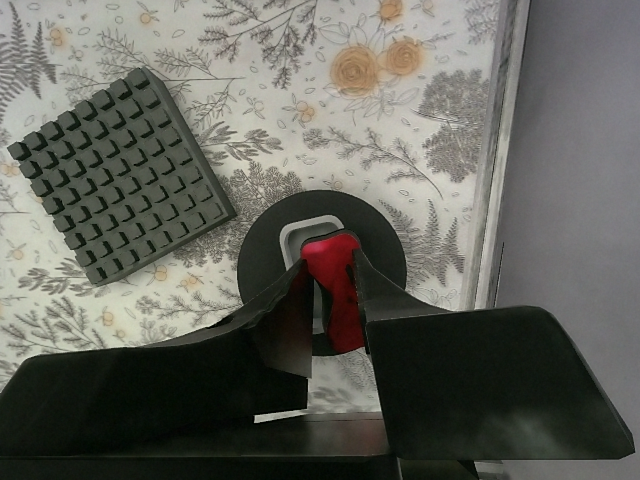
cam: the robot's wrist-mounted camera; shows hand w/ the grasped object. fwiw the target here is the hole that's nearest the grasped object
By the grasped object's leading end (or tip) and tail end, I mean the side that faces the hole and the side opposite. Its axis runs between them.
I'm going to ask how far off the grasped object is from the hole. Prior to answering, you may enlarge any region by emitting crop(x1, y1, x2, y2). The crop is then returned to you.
crop(220, 160, 430, 370)
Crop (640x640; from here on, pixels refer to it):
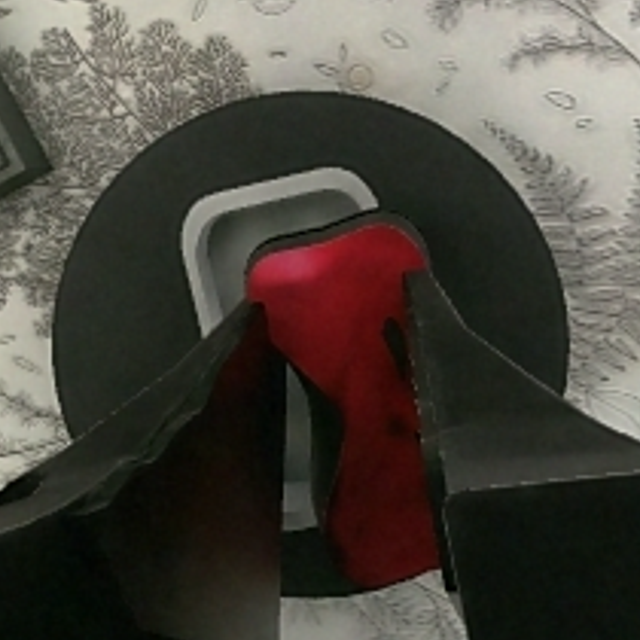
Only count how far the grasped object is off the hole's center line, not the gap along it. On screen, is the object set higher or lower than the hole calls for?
lower
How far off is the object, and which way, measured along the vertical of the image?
2.9 mm toward the bottom
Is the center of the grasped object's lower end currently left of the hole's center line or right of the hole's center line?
right
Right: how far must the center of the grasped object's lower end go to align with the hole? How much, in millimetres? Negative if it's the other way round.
-13.7
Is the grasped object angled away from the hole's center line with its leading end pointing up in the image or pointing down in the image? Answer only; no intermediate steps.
up
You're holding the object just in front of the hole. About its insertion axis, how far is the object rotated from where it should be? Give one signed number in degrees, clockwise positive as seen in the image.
-3°
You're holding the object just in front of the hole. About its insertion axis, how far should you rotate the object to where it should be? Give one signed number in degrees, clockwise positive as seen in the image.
+3°
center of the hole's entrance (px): (308, 354)
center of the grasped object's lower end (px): (366, 375)
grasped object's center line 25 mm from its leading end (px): (374, 422)
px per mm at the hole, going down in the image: 4.0
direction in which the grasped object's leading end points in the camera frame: [0.03, -0.19, 0.98]
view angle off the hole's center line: 14 degrees
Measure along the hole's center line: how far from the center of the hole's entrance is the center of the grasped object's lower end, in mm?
Unclear when looking along the axis: roughly 0 to 13 mm. A side view would settle it.
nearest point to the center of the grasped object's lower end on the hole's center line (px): (307, 363)
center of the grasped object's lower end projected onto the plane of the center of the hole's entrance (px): (364, 365)
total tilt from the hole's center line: 5 degrees
